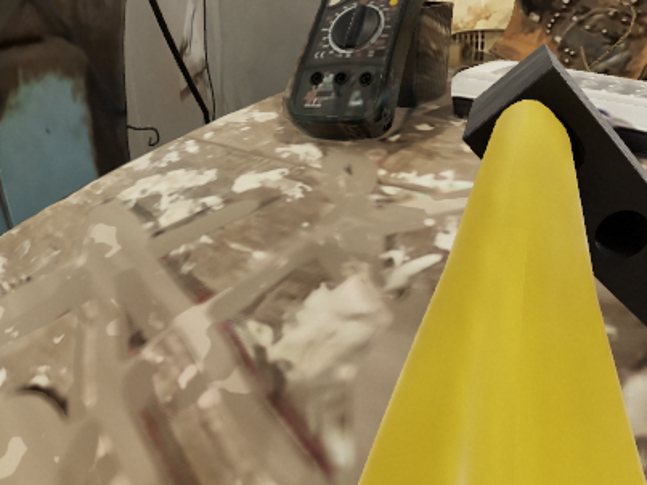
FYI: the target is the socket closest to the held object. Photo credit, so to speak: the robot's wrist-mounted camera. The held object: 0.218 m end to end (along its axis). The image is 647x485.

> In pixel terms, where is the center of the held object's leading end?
[533, 132]

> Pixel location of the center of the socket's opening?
[547, 148]

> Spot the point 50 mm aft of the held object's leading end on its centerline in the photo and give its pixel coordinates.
[520, 299]

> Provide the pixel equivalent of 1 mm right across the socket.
4.8

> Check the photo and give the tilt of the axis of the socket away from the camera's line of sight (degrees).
22°

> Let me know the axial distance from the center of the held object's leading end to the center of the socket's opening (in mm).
2.6 mm

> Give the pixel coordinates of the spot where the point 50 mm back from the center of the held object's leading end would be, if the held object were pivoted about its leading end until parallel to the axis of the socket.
[553, 292]

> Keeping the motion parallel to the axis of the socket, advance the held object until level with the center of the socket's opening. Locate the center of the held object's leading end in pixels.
[532, 128]

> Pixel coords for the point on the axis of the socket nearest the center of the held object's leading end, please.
[547, 153]

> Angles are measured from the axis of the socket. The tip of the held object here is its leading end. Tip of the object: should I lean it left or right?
Left.

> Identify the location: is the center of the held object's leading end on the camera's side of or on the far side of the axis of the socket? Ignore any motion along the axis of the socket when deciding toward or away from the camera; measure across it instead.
camera's side

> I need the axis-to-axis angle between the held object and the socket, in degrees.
4°
